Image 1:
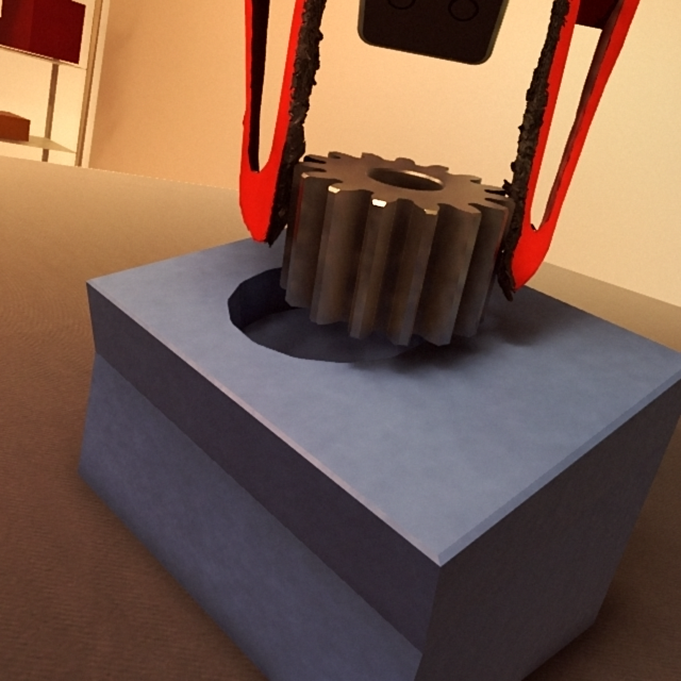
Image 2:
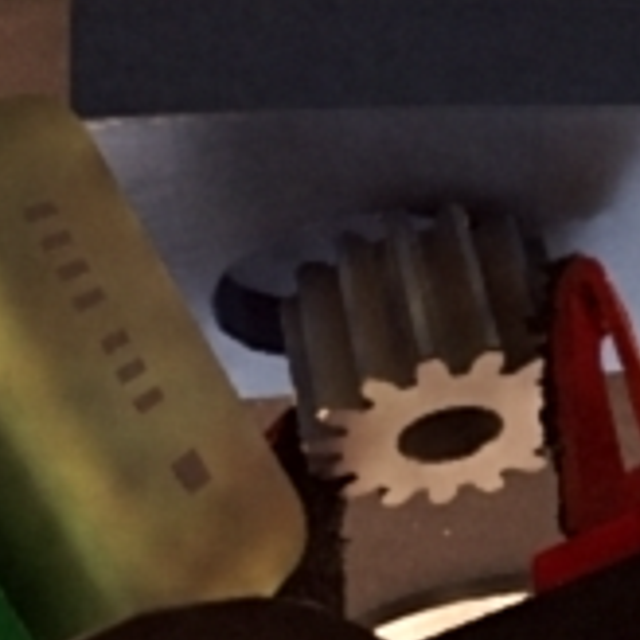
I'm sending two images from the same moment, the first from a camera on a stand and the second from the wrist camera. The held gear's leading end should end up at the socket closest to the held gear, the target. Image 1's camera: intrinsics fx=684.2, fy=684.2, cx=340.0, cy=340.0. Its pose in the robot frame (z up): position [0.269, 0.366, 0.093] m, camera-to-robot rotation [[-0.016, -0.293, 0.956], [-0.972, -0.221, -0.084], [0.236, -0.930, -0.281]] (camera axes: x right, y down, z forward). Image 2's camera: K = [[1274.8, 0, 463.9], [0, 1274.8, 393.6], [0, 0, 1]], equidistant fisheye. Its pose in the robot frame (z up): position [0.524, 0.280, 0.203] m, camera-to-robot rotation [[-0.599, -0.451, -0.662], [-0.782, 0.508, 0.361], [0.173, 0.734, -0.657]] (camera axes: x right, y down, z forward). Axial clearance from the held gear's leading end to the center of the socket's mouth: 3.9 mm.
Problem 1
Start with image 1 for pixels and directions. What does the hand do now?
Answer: Tilt the held gear's tail end 4.7° to the left and 4.6° nearer to the camera, pivoting on its leading end. Move the held gear 10 mm to the left and 2 mm further from the camera. Then push it straight in.
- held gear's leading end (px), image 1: (381, 299)
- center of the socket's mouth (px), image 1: (332, 306)
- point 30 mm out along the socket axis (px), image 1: (342, 167)
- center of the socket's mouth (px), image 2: (352, 293)
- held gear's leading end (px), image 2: (417, 294)
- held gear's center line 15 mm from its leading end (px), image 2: (436, 375)
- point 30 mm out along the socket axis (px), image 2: (380, 470)
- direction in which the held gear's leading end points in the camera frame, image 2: [-0.20, -0.84, 0.51]
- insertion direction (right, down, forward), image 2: [-0.18, -0.89, 0.41]
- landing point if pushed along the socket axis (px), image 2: (413, 272)
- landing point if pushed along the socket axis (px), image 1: (379, 315)

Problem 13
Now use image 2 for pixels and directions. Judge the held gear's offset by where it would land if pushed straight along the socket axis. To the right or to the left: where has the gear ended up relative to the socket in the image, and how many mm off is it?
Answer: To the right, 10 mm

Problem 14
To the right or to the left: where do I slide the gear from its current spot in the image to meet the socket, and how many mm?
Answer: To the left, 10 mm
